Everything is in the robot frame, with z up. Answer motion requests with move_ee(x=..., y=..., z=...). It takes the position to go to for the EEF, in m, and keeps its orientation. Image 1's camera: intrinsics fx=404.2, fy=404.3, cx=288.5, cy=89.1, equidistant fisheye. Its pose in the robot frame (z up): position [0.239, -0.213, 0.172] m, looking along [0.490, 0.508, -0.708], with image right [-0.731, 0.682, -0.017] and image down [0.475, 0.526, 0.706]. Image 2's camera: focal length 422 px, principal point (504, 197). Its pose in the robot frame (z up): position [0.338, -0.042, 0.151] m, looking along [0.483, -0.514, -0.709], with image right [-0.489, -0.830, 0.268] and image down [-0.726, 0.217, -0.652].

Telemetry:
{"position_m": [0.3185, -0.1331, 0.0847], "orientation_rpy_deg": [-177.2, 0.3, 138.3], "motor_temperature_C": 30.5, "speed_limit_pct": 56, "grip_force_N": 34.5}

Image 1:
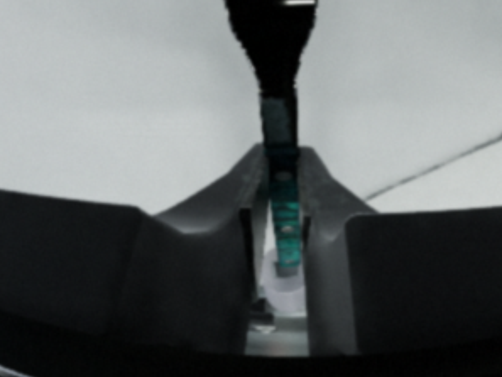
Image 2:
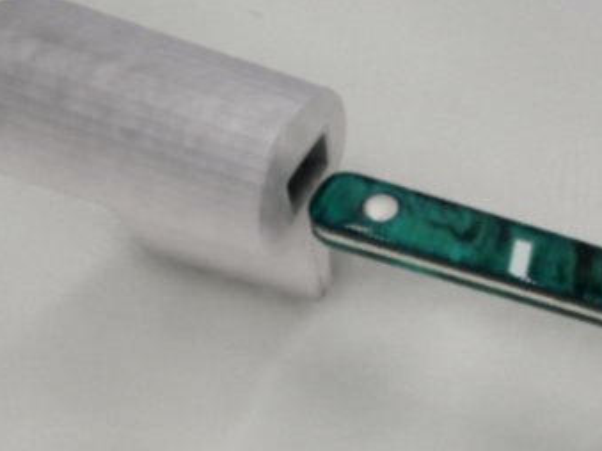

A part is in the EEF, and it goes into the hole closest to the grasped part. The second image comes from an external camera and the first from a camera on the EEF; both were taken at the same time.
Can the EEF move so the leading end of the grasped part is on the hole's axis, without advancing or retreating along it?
move_ee(x=0.3203, y=-0.1346, z=0.0887)
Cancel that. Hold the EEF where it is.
move_ee(x=0.3185, y=-0.1331, z=0.0847)
